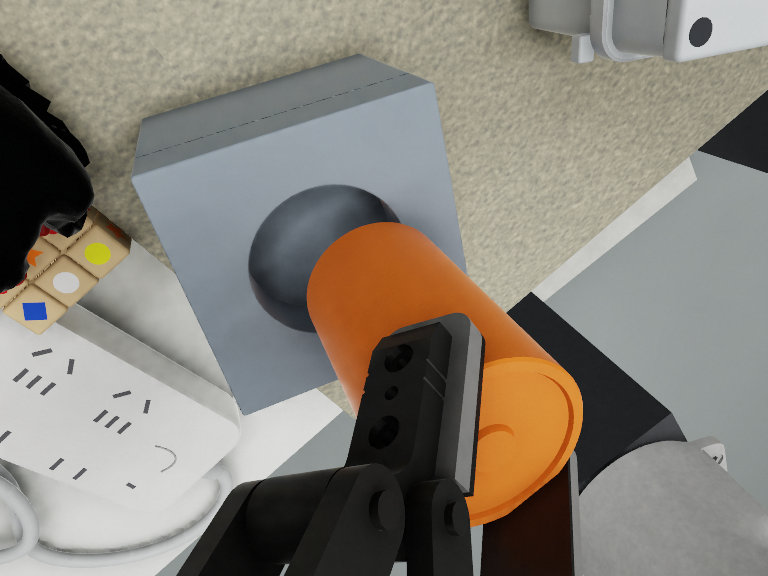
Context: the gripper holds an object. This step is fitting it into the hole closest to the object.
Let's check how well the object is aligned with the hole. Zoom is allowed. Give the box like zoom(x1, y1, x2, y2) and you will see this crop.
zoom(160, 170, 530, 540)
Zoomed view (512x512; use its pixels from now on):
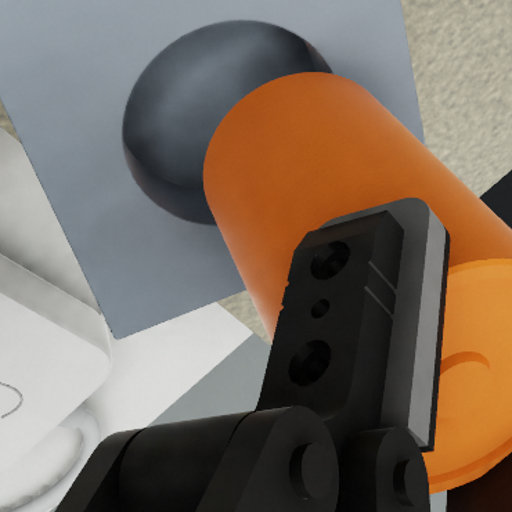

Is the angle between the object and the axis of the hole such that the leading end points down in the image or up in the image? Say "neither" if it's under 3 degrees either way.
neither
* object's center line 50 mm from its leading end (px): (382, 280)

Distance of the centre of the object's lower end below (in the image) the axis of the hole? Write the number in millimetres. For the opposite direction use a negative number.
10.6

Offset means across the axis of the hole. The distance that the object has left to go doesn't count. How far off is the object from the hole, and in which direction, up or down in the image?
10.6 mm down

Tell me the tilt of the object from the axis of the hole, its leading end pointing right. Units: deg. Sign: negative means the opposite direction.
-1
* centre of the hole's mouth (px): (236, 129)
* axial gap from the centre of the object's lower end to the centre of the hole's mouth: 2.5 mm

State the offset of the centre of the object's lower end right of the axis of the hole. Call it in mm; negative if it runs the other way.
14.8
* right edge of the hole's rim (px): (342, 114)
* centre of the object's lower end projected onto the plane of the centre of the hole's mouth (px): (297, 160)
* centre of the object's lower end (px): (300, 164)
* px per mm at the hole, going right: 4.2
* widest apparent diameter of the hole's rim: 224 px
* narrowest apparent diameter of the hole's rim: 198 px
